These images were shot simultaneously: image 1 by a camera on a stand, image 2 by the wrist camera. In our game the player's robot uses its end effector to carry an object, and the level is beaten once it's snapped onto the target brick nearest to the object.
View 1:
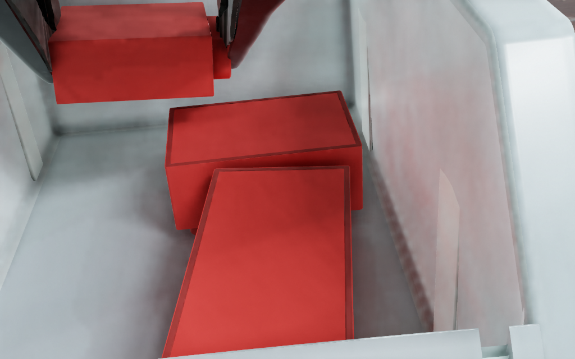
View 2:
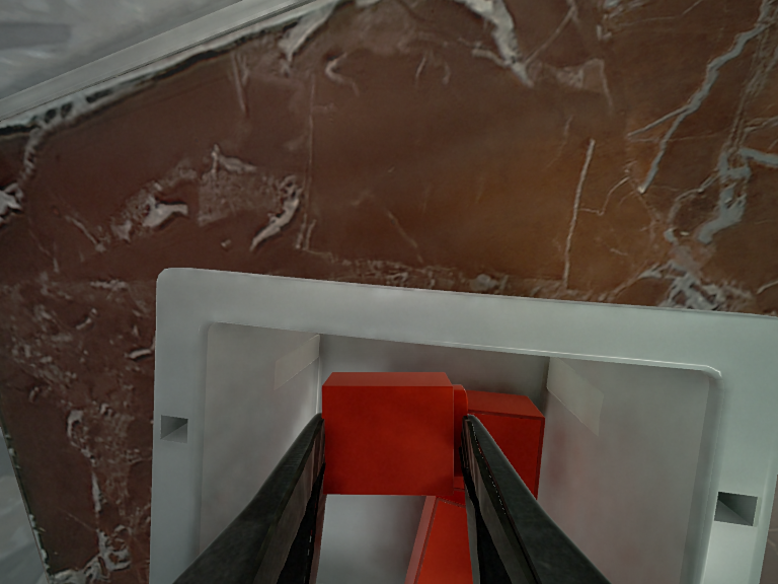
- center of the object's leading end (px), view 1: (137,78)
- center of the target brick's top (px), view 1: (259,125)
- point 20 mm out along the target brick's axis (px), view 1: (252,53)
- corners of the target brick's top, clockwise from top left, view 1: (168,107), (341,89), (363,145), (163,167)
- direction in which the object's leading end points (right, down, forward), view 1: [-0.01, 0.88, 0.48]
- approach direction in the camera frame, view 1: [0.06, 0.84, 0.54]
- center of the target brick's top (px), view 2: (473,452)
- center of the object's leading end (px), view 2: (388,418)
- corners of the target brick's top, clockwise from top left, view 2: (409,402), (546,416), (537,503), (404,485)
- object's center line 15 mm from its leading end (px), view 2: (387,440)
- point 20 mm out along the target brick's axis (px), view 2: (483,490)
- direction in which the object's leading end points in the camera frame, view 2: [0.03, -0.01, 1.00]
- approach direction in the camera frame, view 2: [0.11, -0.07, 0.99]
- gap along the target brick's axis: 10 mm
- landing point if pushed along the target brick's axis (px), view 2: (391,405)
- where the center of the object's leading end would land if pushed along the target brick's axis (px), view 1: (144,112)
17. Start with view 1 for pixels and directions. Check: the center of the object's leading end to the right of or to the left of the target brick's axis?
left
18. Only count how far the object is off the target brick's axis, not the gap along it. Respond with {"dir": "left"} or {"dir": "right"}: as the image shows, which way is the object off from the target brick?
{"dir": "left"}
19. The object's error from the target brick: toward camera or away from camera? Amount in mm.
Away from camera, 16 mm.
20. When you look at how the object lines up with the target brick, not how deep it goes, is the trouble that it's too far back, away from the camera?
Yes
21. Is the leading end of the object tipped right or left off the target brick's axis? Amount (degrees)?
left, 5°
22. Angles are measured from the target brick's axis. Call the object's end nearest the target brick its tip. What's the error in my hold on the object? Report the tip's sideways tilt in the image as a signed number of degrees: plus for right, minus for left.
-5°
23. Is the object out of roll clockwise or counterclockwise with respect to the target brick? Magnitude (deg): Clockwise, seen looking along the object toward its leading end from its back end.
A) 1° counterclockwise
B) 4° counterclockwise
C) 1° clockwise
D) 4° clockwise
B
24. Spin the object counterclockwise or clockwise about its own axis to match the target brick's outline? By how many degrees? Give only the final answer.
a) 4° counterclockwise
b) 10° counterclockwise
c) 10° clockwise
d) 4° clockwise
d
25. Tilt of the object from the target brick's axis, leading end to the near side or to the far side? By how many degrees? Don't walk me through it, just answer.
near side, 3°
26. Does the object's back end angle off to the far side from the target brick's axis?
yes
